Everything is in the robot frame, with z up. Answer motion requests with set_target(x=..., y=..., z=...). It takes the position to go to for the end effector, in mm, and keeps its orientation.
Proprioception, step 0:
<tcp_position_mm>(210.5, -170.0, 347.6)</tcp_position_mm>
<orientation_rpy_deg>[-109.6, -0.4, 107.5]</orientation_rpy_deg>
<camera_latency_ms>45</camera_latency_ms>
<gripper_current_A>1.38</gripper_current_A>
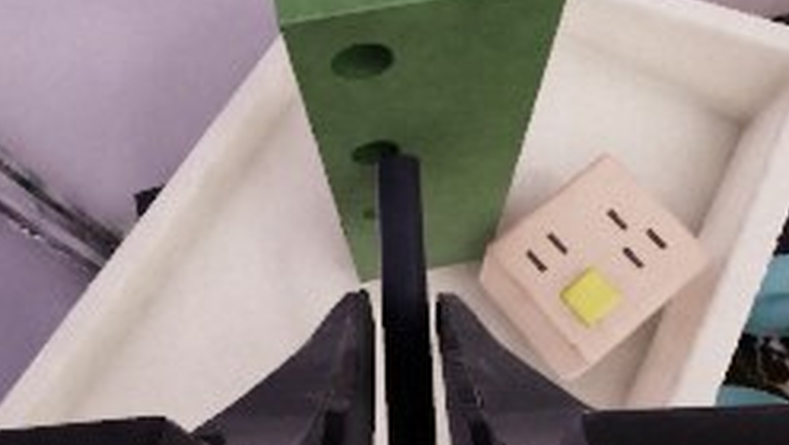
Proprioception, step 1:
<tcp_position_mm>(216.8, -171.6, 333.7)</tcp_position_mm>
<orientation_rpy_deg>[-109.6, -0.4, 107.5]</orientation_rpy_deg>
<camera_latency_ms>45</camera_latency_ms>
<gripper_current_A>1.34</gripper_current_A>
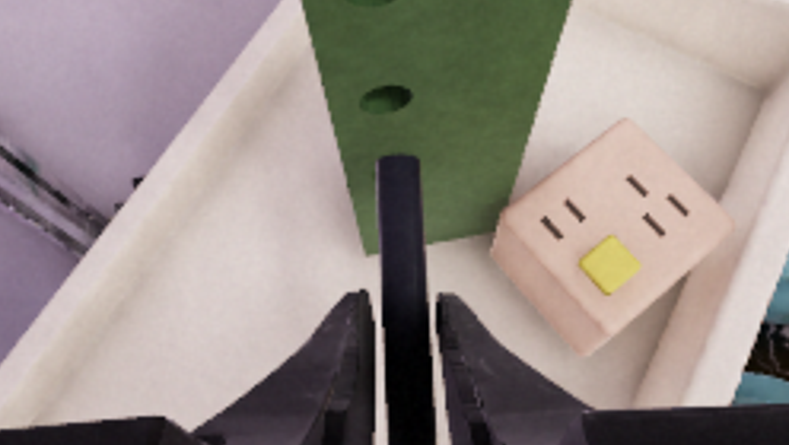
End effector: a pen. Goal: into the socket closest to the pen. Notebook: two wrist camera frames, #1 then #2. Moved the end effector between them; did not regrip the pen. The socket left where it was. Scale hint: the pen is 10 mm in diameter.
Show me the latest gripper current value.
1.34 A
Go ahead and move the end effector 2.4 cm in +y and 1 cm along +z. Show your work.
Now at (216.8, -171.6, 333.7)
Move by (0.0, 24.0, 10.0)
x: 216.8 + 0.0 = 216.8
y: -171.6 + 24.0 = -147.6
z: 333.7 + 10.0 = 343.7
Answer: set_target(x=216.8, y=-147.6, z=343.7)
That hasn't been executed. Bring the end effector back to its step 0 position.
set_target(x=210.5, y=-170.0, z=347.6)
